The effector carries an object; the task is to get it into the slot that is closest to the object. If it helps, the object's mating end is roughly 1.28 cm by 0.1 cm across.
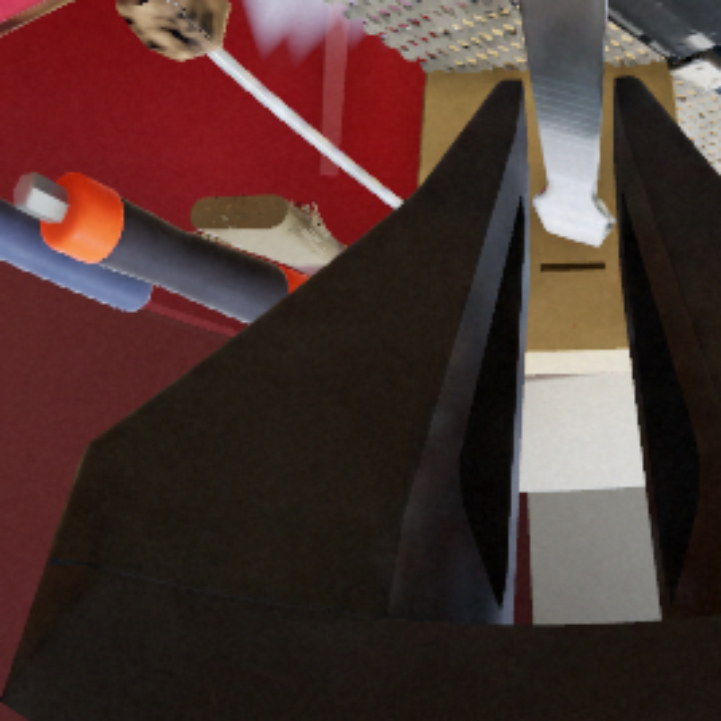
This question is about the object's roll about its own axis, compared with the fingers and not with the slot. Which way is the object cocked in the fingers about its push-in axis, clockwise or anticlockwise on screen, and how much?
clockwise, 18.1°

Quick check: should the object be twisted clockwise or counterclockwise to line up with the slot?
counterclockwise

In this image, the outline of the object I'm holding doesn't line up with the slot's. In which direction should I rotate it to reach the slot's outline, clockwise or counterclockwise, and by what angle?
Counterclockwise, 18.1°.
